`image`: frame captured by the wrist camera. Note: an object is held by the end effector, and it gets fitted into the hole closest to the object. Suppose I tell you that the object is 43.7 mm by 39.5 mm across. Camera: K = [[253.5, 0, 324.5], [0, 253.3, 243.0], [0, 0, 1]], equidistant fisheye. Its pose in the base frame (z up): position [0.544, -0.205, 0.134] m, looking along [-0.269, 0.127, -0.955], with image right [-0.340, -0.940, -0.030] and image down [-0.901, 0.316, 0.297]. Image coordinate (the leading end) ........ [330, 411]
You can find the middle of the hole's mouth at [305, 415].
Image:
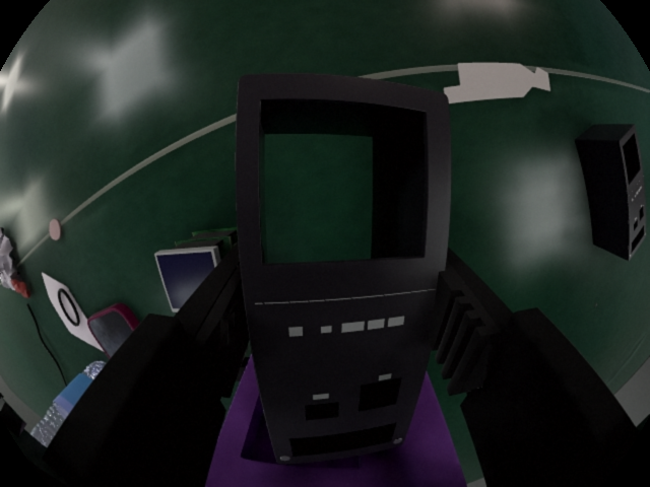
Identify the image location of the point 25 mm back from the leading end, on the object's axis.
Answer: [331, 360]
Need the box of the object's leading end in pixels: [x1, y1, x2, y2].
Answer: [276, 369, 402, 464]
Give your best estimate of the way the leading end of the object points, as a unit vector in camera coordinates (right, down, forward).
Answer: [0.00, 0.98, 0.21]
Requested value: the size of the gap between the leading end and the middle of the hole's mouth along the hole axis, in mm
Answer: 4.1
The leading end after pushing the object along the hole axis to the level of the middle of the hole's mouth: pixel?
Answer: [330, 416]
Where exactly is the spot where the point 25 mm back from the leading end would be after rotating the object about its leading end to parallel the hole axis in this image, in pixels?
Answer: [332, 365]
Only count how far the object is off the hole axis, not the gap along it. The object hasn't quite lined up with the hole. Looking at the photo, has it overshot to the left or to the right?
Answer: It has overshot to the right.
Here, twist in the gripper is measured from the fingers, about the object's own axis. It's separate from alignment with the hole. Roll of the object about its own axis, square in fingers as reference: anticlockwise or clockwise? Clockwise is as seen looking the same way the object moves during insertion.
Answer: anticlockwise
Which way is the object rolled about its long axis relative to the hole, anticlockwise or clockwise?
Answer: anticlockwise
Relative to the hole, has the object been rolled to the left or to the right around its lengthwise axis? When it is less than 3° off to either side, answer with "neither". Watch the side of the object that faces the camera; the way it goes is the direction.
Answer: right
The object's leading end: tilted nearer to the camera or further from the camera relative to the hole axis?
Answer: nearer
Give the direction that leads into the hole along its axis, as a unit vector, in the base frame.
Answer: [-0.94, 0.35, 0.00]
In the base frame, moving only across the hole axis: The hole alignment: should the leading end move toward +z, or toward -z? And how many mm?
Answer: 0.2 mm -z
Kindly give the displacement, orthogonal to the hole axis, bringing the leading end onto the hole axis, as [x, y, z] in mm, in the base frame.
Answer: [3.2, 8.6, -0.2]
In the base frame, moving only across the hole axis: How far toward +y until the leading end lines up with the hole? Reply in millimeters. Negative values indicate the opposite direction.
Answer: 8.6
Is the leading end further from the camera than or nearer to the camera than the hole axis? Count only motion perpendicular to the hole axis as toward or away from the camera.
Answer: nearer
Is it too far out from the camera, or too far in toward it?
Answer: Too far in toward the camera, 0.8 mm.
